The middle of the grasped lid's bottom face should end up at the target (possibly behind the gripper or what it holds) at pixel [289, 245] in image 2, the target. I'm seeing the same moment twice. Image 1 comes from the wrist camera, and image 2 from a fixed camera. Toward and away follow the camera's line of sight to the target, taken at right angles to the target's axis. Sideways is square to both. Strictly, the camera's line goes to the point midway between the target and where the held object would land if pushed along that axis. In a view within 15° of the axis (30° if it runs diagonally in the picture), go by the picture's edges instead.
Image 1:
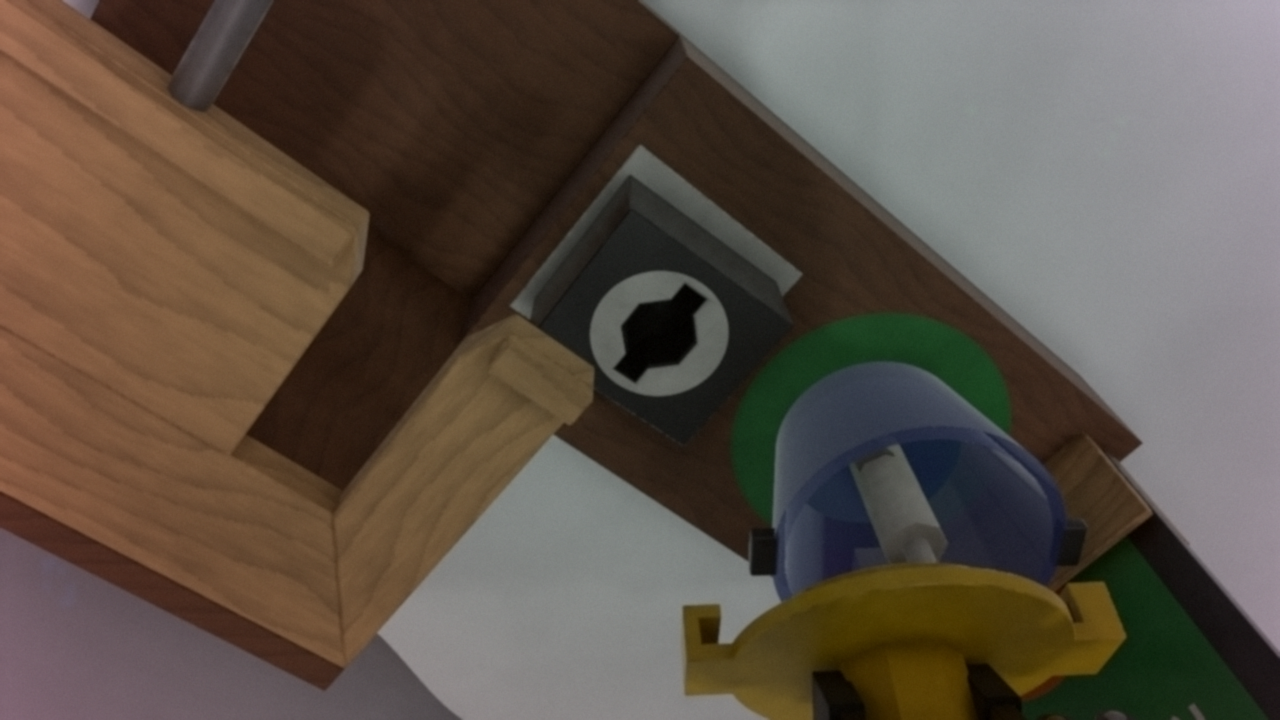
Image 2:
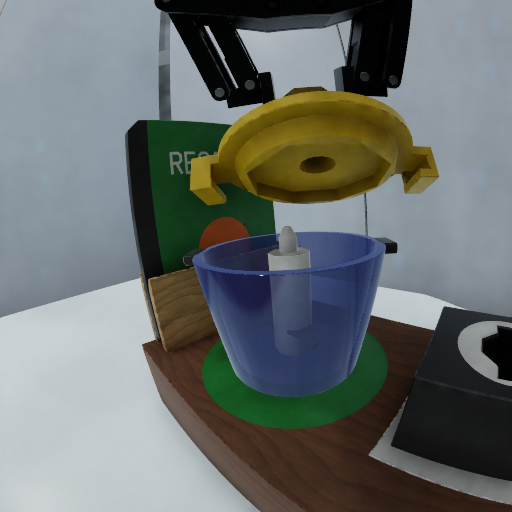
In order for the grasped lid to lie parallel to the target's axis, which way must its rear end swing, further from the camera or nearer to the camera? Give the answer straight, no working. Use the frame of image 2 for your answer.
Nearer

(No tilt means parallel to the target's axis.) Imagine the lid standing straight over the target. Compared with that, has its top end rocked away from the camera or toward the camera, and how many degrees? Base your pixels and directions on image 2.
Away from the camera, 21 degrees.
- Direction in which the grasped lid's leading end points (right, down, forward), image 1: [-0.03, -0.74, 0.67]
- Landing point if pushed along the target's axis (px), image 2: (324, 243)
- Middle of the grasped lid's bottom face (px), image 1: (885, 612)
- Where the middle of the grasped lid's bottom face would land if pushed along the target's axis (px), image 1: (863, 553)
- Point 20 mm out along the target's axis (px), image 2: (284, 188)
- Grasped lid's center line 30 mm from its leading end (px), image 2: (309, 118)

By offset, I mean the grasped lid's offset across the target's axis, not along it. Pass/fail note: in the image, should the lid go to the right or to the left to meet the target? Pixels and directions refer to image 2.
To the left

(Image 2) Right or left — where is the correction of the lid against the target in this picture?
Left
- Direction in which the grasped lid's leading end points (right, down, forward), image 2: [0.04, 0.99, -0.14]
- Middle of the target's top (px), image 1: (917, 552)
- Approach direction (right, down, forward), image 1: [-0.02, -0.46, 0.89]
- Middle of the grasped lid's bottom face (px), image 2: (320, 187)
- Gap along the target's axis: 19.5 mm
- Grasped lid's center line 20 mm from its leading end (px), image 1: (906, 706)
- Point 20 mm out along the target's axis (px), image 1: (944, 613)

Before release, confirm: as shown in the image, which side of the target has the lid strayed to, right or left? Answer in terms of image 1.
Left
